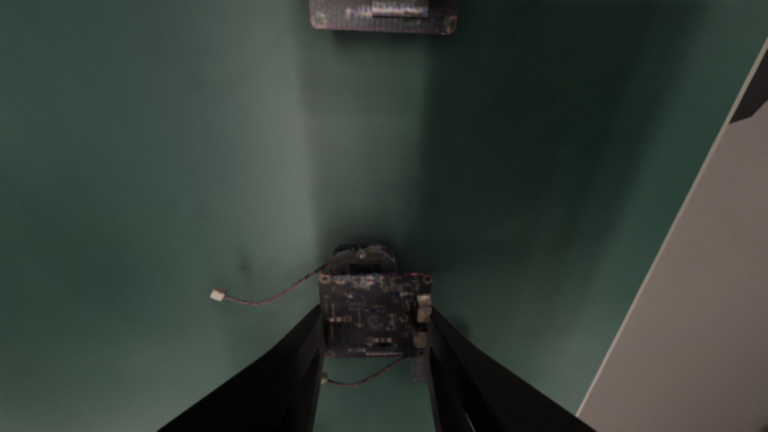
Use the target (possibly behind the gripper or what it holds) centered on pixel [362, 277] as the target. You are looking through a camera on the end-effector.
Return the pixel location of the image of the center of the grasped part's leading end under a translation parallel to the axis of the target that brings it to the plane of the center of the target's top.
(374, 294)
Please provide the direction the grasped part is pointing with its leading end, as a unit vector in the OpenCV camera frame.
[-0.04, -0.39, 0.92]
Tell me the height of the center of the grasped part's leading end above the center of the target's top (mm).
11.2 mm
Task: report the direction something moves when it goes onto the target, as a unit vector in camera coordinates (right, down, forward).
[-0.03, -0.41, 0.91]
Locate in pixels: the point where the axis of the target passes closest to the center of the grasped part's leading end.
(360, 297)
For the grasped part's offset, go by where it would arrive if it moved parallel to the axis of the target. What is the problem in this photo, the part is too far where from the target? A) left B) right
B
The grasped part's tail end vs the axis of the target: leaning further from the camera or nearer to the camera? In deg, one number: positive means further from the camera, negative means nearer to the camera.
-1
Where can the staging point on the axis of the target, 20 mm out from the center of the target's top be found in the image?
(359, 316)
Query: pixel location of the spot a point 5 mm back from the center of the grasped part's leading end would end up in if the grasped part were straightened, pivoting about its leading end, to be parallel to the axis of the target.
(374, 326)
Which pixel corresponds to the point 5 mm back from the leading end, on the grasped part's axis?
(374, 326)
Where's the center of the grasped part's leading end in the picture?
(374, 315)
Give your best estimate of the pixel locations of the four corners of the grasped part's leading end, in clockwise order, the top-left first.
(319, 271), (431, 272), (422, 353), (324, 353)
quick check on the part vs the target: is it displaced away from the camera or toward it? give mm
away from the camera, 8.1 mm
